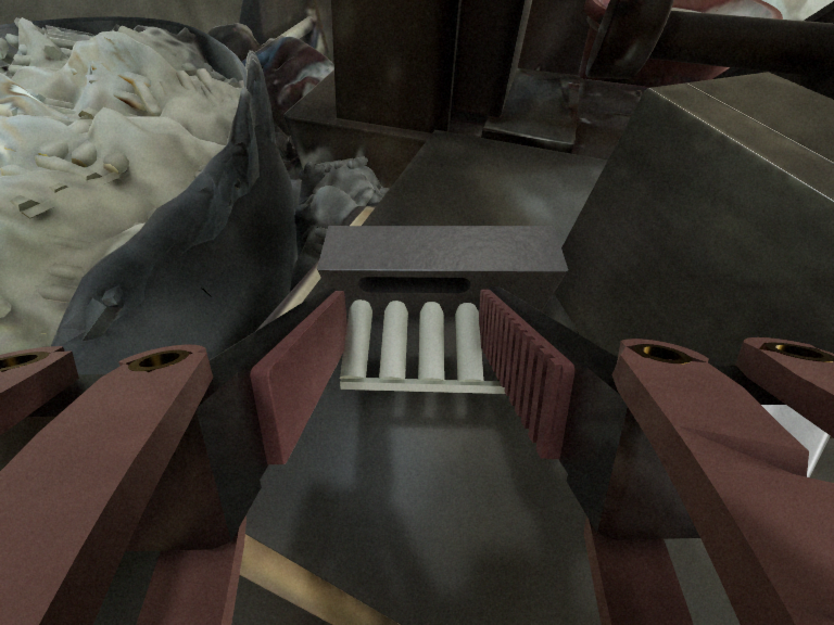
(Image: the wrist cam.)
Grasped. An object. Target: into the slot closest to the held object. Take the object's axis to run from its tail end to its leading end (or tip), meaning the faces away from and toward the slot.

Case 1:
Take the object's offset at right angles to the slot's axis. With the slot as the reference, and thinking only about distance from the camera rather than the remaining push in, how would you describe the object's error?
Closer to the camera than the target

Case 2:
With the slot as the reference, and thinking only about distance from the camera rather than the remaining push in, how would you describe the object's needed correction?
Further from the camera

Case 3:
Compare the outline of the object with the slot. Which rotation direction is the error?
Clockwise

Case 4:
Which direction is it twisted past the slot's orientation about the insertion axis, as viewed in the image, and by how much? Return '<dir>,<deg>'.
clockwise,2

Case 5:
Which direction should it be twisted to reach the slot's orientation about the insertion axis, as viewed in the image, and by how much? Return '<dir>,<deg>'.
counterclockwise,2

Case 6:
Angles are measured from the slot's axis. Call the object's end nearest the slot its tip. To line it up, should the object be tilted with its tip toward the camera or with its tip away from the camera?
Tilt it 6° with its tip away from the camera.

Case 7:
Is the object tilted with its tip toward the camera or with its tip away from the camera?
It's tilted 6° with its tip toward the camera.
